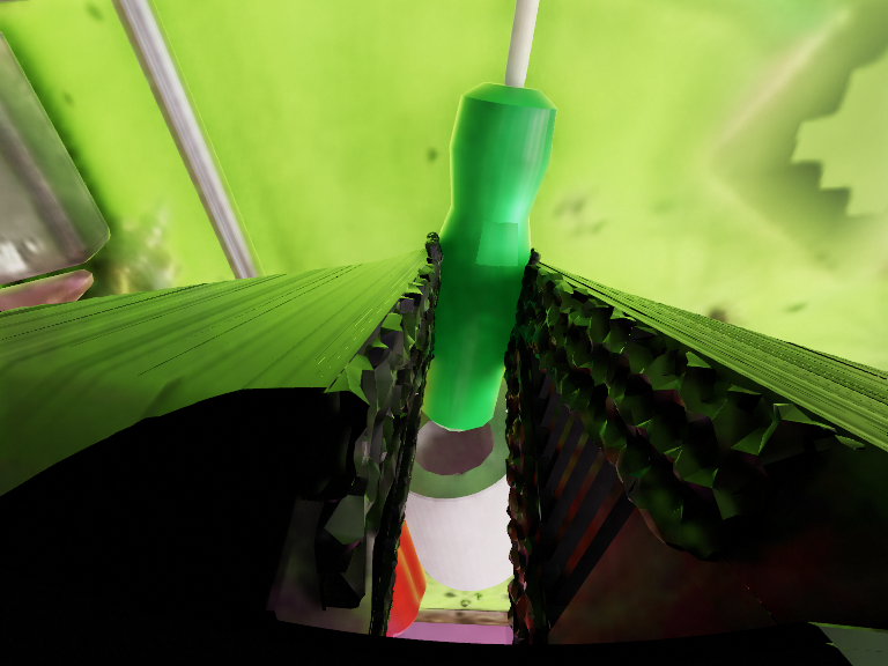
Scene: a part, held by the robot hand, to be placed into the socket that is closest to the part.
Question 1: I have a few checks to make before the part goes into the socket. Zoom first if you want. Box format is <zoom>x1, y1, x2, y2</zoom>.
<zoom>220, 130, 640, 550</zoom>
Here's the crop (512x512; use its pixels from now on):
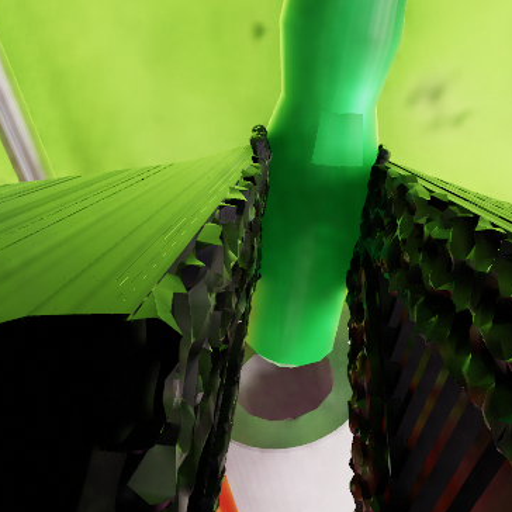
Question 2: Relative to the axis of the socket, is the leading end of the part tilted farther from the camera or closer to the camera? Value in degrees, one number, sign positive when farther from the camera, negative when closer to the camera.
4
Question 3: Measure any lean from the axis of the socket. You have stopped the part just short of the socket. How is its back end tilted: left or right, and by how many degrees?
Right, 15°
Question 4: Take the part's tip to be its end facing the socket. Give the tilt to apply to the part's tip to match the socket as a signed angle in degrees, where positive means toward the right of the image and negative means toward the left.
+15°
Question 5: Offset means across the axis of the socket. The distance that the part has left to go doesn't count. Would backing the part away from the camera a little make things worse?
Yes
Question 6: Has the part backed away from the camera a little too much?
Yes
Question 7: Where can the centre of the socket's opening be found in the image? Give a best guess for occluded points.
(283, 379)
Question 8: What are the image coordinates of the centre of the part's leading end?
(286, 347)
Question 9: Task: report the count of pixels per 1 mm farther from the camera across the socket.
3.8
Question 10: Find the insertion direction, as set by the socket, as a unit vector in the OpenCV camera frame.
[0.16, 0.84, 0.51]
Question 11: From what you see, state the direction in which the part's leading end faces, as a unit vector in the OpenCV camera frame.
[-0.11, 0.83, 0.54]
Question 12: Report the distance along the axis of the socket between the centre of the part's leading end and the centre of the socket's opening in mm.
2.5 mm
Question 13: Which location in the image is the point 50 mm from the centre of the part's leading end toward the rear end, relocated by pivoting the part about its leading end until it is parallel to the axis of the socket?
(237, 102)
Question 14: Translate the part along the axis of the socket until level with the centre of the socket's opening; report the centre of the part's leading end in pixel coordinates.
(287, 356)
